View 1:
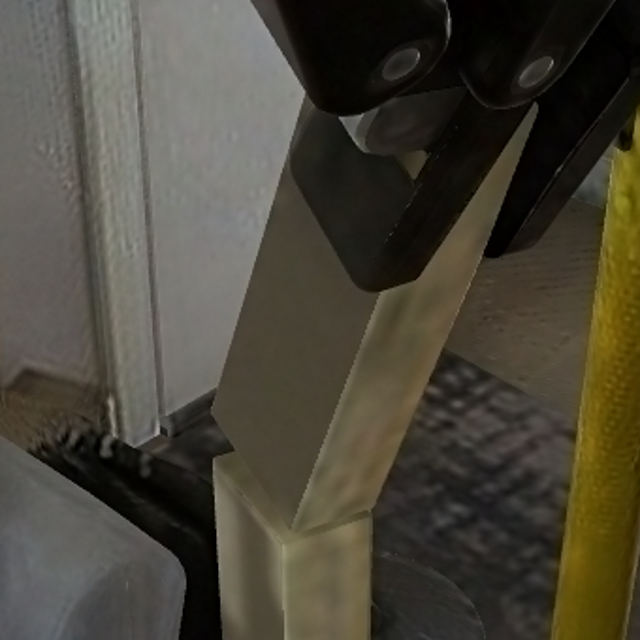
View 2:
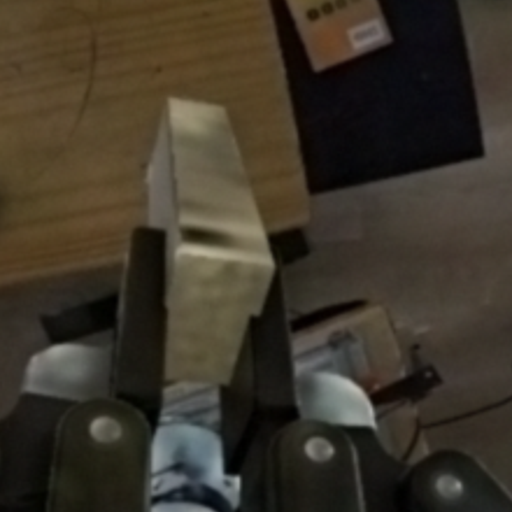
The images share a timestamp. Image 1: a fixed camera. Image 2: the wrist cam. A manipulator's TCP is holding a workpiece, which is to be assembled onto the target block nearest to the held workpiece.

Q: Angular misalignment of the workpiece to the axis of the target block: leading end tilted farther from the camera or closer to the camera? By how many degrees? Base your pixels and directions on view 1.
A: farther, 13 deg

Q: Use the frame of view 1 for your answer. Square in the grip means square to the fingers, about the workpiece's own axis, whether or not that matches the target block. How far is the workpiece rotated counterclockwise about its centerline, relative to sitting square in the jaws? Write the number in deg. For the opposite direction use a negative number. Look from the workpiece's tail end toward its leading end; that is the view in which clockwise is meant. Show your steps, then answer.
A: Across its leading end, its midline runs from (250, 400) to (334, 522)
Square in the fingers, that would run from (248, 401) to (335, 521)
So it's rolled about 1° clockwise
Final answer: -1

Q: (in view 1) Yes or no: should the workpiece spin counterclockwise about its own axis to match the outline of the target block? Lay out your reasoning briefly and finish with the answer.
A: Across its leading end, its midline runs from (250, 400) to (334, 522)
Matched to the target block, that would run from (256, 399) to (327, 524)
So it's rolled about 5° counterclockwise
Final answer: no

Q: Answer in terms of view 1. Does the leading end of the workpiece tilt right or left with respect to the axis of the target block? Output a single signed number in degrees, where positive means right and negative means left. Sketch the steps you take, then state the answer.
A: Leading end at (291, 460)
50 mm back along its center line: (385, 210)
If it were straight, that would be at (284, 154)
The difference has a component of 98.1 px right
At about 7.7 px/mm, that's 98.1 / 7.7 = 12.7 mm
Its tail end leans asin(12.7 / 50) = 15° that way, so its leading end points left
Final answer: -15
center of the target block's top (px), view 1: (290, 485)
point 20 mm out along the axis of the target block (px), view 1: (288, 374)
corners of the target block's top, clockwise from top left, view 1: (209, 456), (296, 429), (375, 515), (283, 546)
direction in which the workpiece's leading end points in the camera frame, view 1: [-0.25, 0.64, 0.72]
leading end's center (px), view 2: (185, 146)
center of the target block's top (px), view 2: (184, 145)
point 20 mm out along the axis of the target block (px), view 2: (185, 149)
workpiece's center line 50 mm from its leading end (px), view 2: (199, 247)
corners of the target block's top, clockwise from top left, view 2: (169, 91), (225, 107), (198, 198), (144, 182)
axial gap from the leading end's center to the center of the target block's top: 4.6 mm
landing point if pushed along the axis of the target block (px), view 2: (185, 145)
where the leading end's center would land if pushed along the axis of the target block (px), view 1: (291, 484)

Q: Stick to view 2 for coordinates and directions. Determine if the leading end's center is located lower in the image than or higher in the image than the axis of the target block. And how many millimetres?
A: lower, 0.1 mm
